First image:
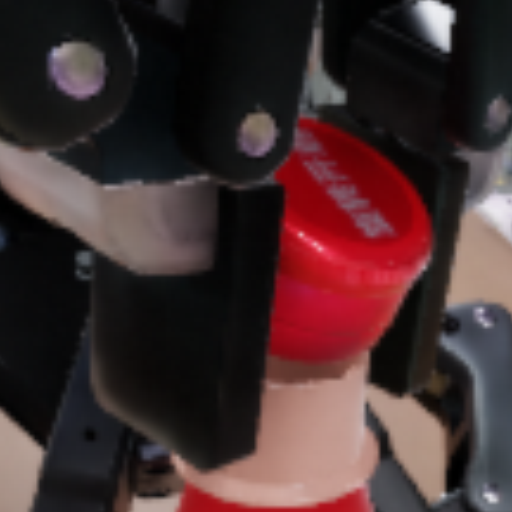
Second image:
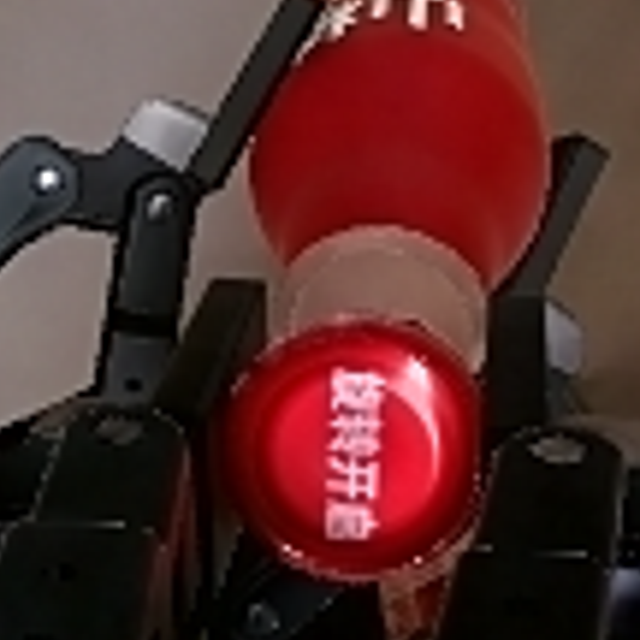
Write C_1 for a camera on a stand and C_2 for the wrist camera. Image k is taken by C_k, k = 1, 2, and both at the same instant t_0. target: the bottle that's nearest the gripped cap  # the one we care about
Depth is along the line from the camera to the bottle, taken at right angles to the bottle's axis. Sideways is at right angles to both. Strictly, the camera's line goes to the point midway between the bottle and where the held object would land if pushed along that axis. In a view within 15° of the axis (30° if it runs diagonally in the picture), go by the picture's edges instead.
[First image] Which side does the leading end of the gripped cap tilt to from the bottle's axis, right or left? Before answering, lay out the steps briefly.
Leading end at (284, 285)
10 mm back along its center line: (311, 235)
If it were straight, that would be at (286, 215)
The difference has a component of 25.2 px right
At about 8.32 px/mm, that's 25.2 / 8.32 = 3.0 mm
Its tail end leans asin(3.0 / 10) = 17° that way, so its leading end points left
So: left

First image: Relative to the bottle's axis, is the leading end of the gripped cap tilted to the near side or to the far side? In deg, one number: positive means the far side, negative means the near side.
20

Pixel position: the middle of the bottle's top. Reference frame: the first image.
(281, 343)

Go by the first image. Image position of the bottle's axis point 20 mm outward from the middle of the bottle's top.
(284, 208)

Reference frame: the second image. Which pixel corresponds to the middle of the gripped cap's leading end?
(366, 433)

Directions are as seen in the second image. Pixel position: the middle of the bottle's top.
(373, 394)

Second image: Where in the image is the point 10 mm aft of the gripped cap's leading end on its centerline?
(360, 444)

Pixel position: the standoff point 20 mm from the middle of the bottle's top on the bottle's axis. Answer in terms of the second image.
(360, 488)

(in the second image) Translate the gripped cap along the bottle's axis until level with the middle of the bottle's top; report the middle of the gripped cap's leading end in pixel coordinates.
(372, 393)

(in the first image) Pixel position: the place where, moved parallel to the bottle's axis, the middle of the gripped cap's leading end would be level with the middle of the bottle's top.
(282, 343)

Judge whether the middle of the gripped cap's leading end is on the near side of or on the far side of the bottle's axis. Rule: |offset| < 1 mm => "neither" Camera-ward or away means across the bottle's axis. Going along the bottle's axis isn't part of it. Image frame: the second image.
neither
